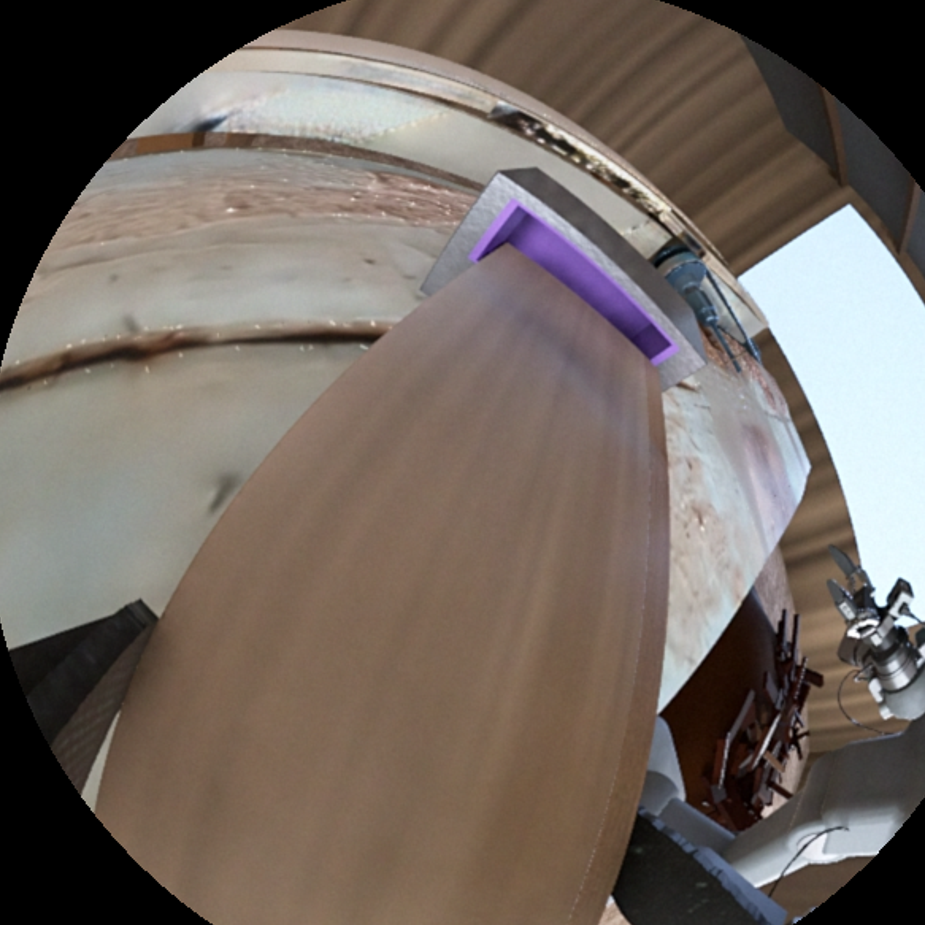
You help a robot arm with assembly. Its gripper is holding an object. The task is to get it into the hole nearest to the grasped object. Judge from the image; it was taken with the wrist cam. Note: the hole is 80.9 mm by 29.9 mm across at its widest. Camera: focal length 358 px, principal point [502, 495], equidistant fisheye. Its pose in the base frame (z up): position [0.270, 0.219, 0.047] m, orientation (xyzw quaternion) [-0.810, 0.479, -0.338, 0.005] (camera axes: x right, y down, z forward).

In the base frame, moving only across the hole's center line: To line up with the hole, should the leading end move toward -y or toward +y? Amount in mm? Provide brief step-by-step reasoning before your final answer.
Move to the right ≈ -1.1 mm, along [0.00, -0.94, 0.35]
Move away from the viewer ≈ -14.1 mm, along [0.00, -0.35, -0.94]
y: -1.1 × -0.94 + -14.1 × -0.35 = 6.0 mm
So: 6.0 mm +y
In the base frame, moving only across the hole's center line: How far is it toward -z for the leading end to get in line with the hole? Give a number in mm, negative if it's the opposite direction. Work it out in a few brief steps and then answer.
Move to the right ≈ -1.1 mm, along [0.00, -0.94, 0.35]
Move away from the viewer ≈ -14.1 mm, along [0.00, -0.35, -0.94]
z: -1.1 × 0.35 + -14.1 × -0.94 = 12.9 mm
So: -12.9
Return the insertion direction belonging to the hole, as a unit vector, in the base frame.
[1.00, 0.00, 0.00]
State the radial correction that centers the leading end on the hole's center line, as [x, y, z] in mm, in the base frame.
[0.0, 6.0, 12.8]
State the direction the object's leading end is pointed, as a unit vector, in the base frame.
[1.00, 0.00, -0.07]
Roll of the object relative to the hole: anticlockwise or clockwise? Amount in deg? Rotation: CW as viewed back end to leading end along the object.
2 degrees anticlockwise
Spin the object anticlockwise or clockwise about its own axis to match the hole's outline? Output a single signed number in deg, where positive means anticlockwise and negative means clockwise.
-2
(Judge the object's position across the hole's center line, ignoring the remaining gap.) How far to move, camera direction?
14.1 mm toward the camera.
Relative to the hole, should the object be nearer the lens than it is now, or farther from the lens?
Nearer
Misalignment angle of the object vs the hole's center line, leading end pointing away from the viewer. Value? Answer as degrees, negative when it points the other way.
+4
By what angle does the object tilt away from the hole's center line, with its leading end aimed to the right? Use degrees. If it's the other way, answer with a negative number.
-2
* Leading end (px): [566, 328]
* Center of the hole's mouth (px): [576, 297]
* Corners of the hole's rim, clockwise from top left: [518, 204], [672, 345], [620, 381], [476, 259]
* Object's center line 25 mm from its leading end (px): [557, 354]
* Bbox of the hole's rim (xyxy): [476, 204, 672, 381]
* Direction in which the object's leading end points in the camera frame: [0.27, -0.75, 0.60]
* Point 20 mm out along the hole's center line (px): [568, 316]
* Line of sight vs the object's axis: 24 degrees
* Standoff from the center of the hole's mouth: 2.2 mm
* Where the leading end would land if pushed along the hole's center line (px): [567, 325]
